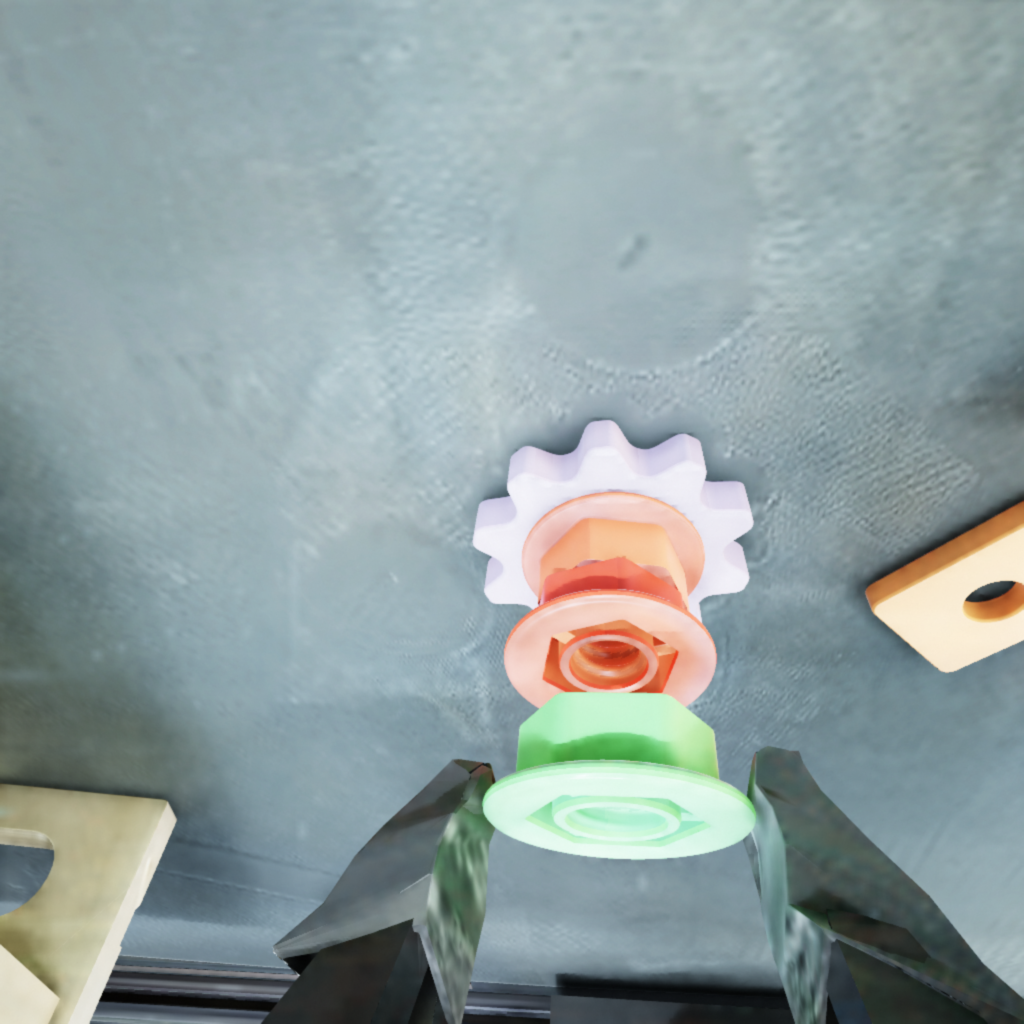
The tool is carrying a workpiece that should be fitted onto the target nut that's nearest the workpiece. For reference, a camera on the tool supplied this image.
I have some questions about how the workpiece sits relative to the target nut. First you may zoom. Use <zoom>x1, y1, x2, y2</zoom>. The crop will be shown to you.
<zoom>270, 474, 820, 1024</zoom>
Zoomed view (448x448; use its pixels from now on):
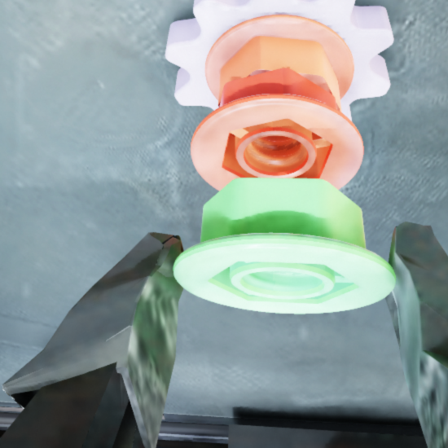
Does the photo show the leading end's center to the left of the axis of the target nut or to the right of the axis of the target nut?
Right
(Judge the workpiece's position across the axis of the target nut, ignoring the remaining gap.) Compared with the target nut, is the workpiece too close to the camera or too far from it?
Too close
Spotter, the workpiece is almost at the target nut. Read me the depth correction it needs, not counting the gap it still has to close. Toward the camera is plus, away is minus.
-9.2 mm
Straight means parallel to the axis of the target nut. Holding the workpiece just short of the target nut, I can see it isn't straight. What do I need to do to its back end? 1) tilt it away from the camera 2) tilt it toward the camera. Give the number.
2
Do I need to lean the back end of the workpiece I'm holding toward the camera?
Yes.
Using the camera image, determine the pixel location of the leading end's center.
(280, 208)
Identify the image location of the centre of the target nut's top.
(275, 158)
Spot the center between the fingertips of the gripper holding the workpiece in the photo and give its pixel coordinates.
(280, 238)
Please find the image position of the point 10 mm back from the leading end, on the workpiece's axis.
(281, 268)
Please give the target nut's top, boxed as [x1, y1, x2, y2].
[191, 100, 364, 207]
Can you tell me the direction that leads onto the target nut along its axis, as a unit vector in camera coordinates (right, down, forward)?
[0.07, -0.65, 0.76]
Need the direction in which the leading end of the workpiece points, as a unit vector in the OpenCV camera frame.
[0.08, -0.78, 0.63]
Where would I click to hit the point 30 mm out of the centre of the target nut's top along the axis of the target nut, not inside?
(280, 307)
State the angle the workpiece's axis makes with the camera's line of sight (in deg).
67
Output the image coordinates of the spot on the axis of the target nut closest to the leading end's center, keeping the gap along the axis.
(278, 236)
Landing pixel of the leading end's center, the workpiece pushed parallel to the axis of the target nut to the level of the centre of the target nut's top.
(277, 129)
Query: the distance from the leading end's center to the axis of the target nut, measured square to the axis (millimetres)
9.2
